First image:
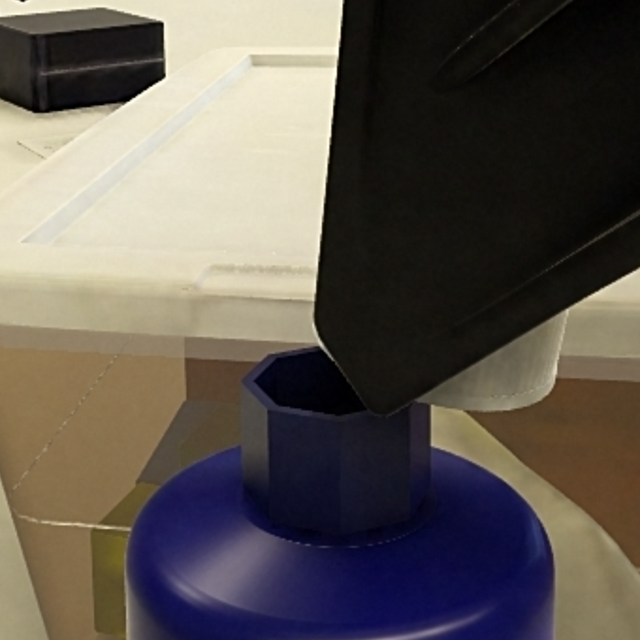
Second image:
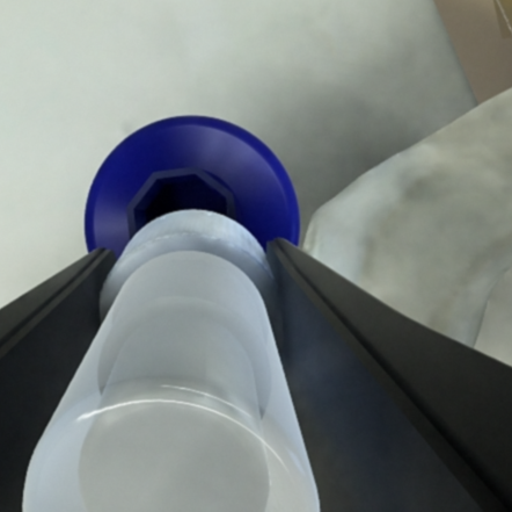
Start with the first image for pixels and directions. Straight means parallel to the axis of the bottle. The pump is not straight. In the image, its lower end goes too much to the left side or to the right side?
left

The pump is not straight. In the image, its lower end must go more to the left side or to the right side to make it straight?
right

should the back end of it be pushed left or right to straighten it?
left

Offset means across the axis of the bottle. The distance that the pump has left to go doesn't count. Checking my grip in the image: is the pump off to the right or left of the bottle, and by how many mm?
Right, 11 mm

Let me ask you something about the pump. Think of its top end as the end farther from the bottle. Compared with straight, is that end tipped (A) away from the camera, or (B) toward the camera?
B

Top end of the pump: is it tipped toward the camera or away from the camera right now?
toward

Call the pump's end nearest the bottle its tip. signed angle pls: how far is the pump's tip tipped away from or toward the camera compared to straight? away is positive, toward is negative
+3°

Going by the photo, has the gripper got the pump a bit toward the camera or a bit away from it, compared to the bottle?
A bit toward the camera, 2 mm.

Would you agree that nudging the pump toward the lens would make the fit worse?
Yes

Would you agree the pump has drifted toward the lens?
Yes
